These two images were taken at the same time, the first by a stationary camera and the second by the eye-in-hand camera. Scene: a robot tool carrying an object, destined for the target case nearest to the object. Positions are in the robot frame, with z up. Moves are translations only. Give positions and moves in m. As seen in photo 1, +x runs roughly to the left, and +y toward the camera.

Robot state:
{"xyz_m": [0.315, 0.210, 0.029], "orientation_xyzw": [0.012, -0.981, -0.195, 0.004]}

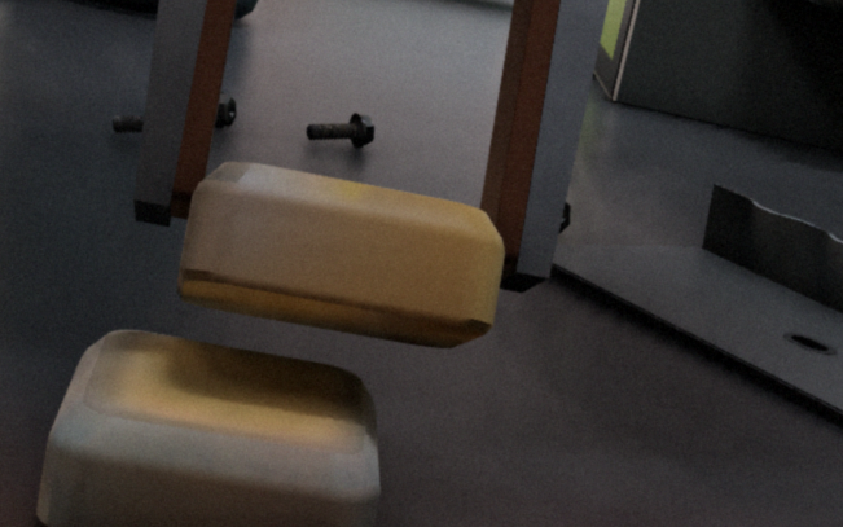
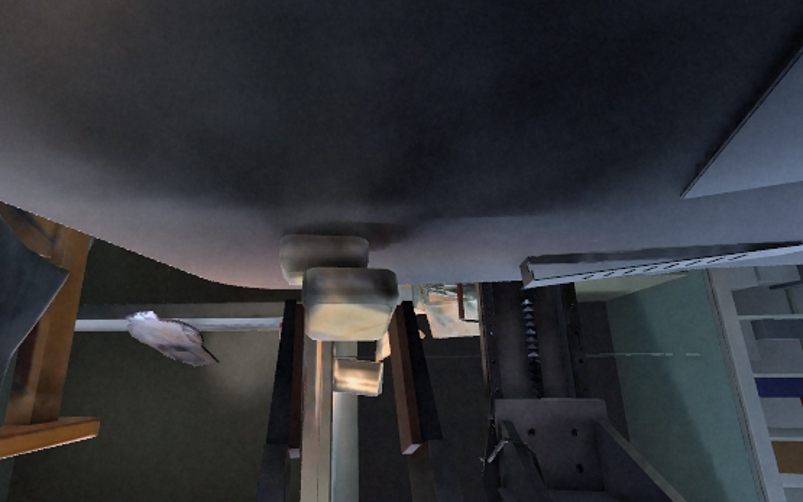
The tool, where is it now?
[0.315, 0.210, 0.029]
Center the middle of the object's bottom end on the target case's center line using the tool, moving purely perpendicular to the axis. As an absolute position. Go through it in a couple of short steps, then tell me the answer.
Now at [0.315, 0.210, 0.029]
Move by [0.009, 0.009, 0.000]
x: 0.315 + 0.009 = 0.324
y: 0.210 + 0.009 = 0.219
z: 0.029 + 0.000 = 0.029
So: [0.324, 0.219, 0.029]
